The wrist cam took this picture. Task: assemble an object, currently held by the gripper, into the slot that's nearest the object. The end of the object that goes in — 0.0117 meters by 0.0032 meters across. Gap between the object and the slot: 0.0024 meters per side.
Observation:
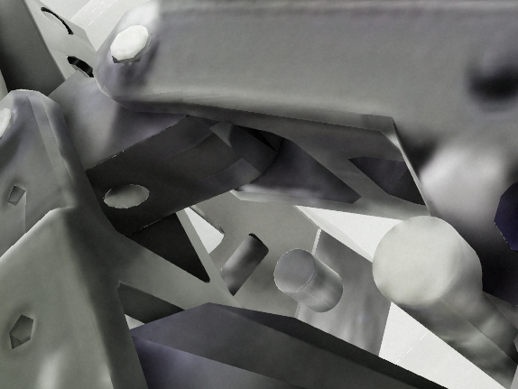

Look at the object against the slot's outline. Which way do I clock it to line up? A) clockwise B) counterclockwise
B
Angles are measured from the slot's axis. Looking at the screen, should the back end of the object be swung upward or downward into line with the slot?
downward
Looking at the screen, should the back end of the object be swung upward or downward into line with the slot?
downward
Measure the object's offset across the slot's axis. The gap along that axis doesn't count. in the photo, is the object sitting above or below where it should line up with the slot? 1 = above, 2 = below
1
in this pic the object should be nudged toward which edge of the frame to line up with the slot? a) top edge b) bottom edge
b
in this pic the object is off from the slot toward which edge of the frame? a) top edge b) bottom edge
a
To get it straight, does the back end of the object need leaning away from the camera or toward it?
Toward the camera
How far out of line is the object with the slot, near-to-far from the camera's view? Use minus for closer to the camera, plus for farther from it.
+4.5 mm
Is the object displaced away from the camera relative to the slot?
Yes
